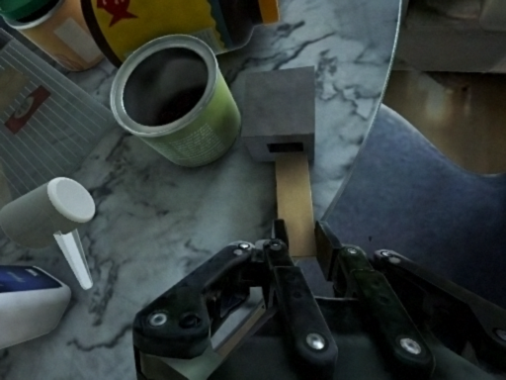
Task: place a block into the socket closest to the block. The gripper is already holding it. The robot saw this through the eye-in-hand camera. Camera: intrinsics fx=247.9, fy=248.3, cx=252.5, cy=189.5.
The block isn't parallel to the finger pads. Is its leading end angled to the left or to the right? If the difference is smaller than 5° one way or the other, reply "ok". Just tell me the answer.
ok

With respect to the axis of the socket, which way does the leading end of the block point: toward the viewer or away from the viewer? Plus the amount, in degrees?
7° away

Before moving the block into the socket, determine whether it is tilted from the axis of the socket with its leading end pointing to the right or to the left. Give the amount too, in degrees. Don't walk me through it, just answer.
5° left

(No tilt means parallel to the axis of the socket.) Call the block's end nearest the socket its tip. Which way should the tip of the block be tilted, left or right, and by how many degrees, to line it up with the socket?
Right, 5 degrees

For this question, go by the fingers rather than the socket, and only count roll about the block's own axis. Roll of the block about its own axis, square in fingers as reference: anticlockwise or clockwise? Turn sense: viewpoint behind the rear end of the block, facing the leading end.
anticlockwise

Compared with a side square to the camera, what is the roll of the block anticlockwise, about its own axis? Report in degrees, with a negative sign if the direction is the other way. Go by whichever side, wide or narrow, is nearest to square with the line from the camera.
0

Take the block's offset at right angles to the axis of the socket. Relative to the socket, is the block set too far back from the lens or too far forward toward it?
Too far back from the lens, 14.4 mm.

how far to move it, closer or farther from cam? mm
closer, 14.4 mm

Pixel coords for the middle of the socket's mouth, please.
(285, 147)

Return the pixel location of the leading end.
(291, 160)

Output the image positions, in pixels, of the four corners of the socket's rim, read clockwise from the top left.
(266, 143), (302, 142), (303, 151), (269, 152)

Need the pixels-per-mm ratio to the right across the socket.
1.4

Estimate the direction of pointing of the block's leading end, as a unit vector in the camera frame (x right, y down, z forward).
[0.00, -0.92, 0.39]

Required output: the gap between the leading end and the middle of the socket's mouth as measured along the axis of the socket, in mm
3.9

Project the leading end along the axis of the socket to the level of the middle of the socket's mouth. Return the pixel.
(291, 155)
